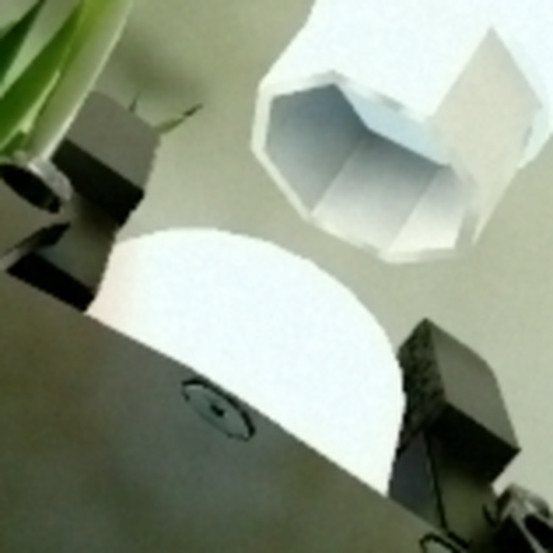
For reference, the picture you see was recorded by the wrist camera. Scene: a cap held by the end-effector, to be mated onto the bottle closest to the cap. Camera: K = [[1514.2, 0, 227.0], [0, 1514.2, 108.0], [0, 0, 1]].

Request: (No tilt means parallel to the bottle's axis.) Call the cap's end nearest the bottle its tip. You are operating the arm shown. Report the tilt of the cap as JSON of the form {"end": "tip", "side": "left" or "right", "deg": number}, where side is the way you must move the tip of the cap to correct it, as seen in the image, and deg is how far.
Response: {"end": "tip", "side": "right", "deg": 9}
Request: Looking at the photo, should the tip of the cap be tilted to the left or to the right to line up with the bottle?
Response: To the right.
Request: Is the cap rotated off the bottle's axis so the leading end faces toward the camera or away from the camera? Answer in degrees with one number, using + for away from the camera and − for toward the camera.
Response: 21
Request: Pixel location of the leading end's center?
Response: [223, 378]
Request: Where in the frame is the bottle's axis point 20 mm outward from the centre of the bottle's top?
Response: [256, 332]
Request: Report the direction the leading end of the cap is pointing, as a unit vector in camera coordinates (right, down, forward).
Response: [0.24, -0.51, 0.83]
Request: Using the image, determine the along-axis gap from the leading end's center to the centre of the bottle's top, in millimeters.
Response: 25 mm
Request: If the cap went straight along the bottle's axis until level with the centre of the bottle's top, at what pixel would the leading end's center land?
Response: [362, 171]
